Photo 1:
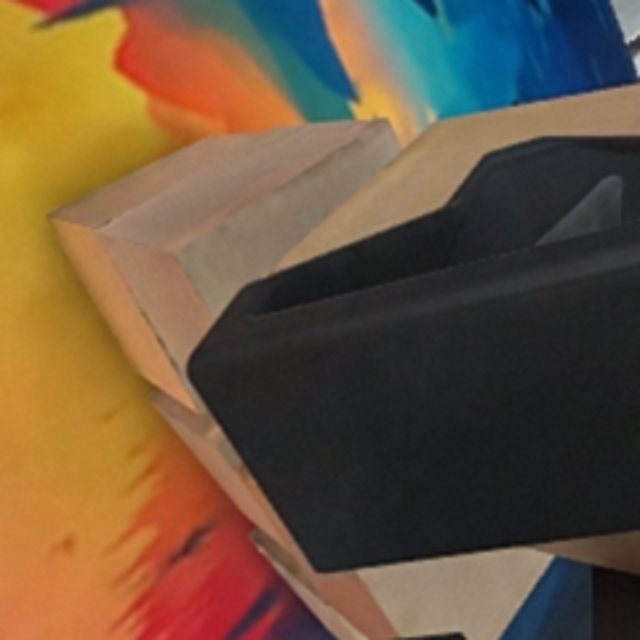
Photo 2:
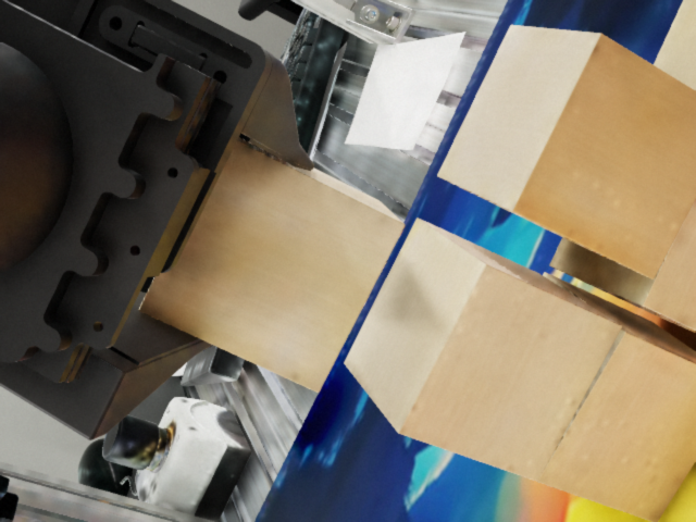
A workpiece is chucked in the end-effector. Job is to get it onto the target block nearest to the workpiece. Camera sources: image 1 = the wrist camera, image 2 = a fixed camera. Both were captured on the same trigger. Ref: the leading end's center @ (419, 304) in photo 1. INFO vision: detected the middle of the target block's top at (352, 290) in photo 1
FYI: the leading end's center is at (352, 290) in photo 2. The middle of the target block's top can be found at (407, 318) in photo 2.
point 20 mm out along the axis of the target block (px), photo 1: (403, 303)
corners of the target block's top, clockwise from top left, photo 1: (171, 253), (388, 115), (482, 317), (311, 485)
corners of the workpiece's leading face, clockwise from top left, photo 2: (380, 201), (406, 224), (318, 393), (307, 343)
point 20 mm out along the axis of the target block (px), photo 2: (358, 297)
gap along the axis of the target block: 22.2 mm
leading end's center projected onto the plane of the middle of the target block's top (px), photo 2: (407, 312)
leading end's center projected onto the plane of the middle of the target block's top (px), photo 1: (361, 290)
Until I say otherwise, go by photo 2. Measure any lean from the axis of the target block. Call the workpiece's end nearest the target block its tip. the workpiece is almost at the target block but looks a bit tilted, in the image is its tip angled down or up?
its tip is angled down.
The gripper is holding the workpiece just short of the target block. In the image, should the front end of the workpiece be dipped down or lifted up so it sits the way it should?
up
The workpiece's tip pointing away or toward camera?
toward
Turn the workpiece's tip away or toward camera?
away
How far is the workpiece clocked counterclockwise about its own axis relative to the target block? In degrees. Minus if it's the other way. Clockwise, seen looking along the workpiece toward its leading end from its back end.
1
